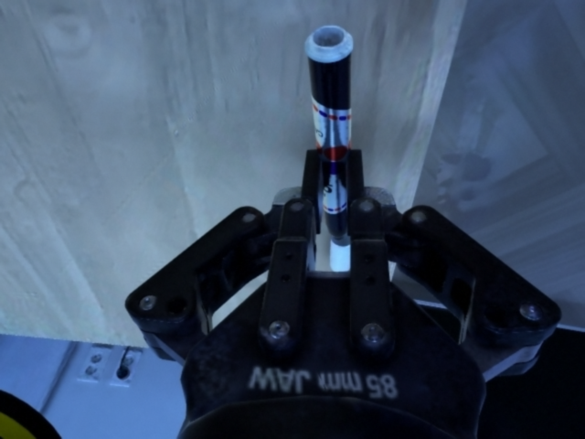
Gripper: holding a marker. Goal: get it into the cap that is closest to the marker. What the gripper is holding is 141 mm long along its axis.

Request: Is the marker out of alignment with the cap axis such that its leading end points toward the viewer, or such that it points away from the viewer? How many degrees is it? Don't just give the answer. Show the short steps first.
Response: Leading end at (338, 239)
50 mm back along its center line: (336, 192)
If it were straight, that would be at (342, 176)
The difference has a component of 14.8 px toward the viewer
At about 1.23 px/mm, that's 14.8 / 1.23 = 12.0 mm
Its back end leans asin(12.0 / 50) = 14° that way, so its leading end points away from the viewer
Answer: away, 14 degrees

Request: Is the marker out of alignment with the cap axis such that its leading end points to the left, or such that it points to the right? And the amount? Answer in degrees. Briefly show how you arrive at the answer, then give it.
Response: Leading end at (338, 239)
50 mm back along its center line: (336, 192)
If it were straight, that would be at (342, 176)
The difference has a component of 5.3 px to the left
At about 1.91 px/mm, that's 5.3 / 1.91 = 2.8 mm
Its back end leans asin(2.8 / 50) = 3° that way, so its leading end points to the right
Answer: right, 3 degrees
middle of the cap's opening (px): (342, 237)
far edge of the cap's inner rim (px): (343, 229)
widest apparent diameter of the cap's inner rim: 22 px
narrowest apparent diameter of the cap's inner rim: 16 px
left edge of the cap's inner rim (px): (331, 237)
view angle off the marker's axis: 29 degrees
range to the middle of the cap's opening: 26.3 cm
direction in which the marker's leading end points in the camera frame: [0.12, 0.52, 0.85]
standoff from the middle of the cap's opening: 1.7 mm
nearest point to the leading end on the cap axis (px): (342, 236)
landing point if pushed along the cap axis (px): (338, 240)
